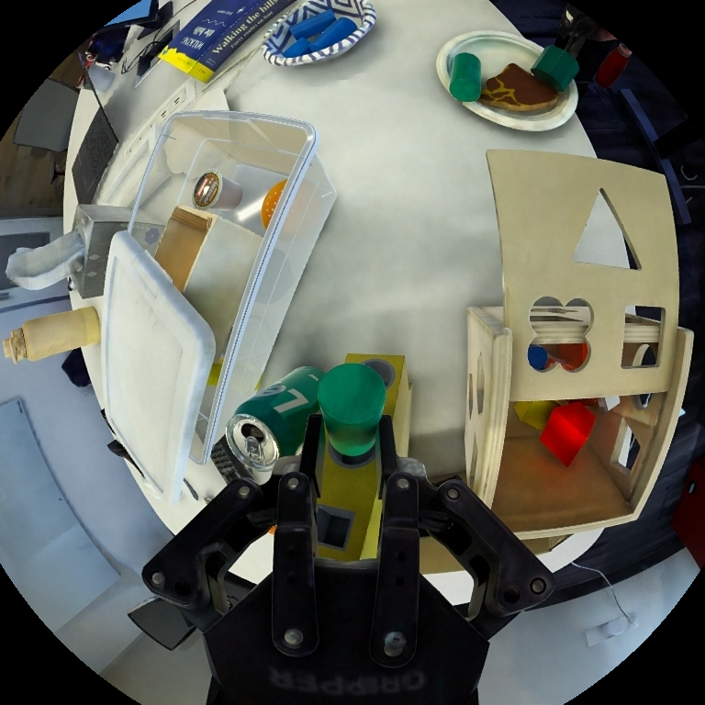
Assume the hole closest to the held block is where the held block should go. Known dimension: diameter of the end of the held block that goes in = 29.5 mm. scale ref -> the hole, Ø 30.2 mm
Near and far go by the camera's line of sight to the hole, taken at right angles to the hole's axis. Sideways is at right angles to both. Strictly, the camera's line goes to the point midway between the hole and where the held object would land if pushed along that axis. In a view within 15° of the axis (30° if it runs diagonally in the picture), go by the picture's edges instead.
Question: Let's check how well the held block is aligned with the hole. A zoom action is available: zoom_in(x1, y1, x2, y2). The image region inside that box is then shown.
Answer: zoom_in(240, 300, 430, 490)
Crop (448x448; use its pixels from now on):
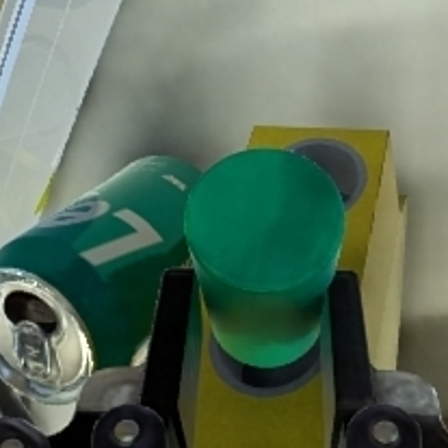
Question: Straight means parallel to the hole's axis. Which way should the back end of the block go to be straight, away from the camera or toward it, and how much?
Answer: Away from the camera, 14 degrees.
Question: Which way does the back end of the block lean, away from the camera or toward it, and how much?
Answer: Toward the camera, 14 degrees.
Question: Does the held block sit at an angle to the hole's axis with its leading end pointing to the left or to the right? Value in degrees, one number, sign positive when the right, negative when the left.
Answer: -7
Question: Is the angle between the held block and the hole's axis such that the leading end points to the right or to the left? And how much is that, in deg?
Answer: 7 degrees left
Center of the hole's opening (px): (270, 338)
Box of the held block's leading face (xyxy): [210, 262, 323, 368]
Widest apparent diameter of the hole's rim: 108 px
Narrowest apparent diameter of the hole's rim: 94 px
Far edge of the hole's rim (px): (249, 297)
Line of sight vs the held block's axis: 18 degrees
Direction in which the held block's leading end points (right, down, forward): [0.01, 0.56, 0.83]
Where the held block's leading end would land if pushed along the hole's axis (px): (277, 336)
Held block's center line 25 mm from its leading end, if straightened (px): (243, 265)
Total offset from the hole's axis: 2.3 mm
